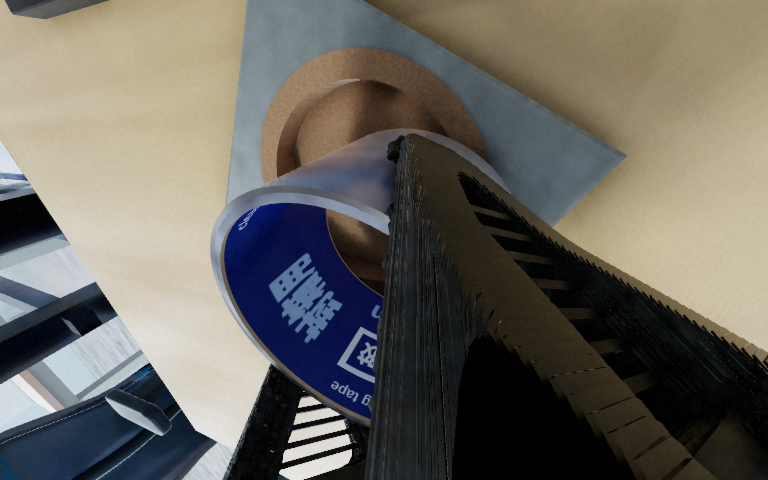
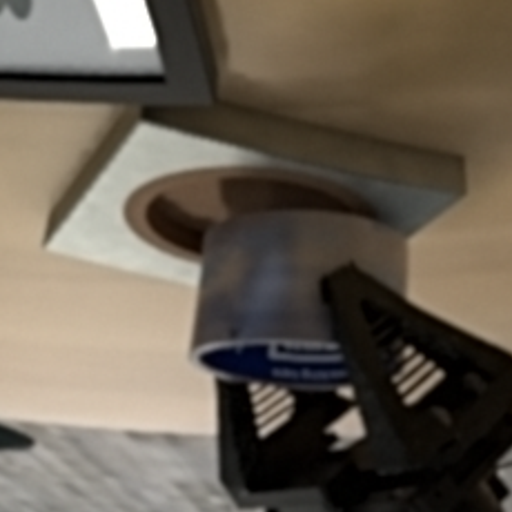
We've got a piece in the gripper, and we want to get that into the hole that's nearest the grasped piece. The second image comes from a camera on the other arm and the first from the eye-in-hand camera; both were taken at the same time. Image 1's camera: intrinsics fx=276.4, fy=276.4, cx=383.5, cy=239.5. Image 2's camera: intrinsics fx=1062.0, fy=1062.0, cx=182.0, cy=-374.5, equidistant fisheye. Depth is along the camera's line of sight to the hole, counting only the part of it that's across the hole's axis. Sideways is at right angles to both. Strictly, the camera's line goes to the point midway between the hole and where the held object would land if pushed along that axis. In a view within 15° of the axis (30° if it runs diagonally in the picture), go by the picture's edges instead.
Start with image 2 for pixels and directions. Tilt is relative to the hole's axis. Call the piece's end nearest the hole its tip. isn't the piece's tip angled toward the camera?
yes

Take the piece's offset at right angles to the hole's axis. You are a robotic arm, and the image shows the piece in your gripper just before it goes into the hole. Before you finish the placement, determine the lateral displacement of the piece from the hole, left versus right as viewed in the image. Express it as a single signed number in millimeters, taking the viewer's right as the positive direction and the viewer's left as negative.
+23 mm

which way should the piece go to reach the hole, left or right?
left

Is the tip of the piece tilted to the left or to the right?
The tip is tilted to the right.

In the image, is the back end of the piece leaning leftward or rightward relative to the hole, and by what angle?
Leftward, 2.1°

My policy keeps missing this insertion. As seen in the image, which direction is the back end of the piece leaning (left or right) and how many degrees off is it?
Left, 2.1 degrees

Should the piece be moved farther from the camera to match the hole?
No

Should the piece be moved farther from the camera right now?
No
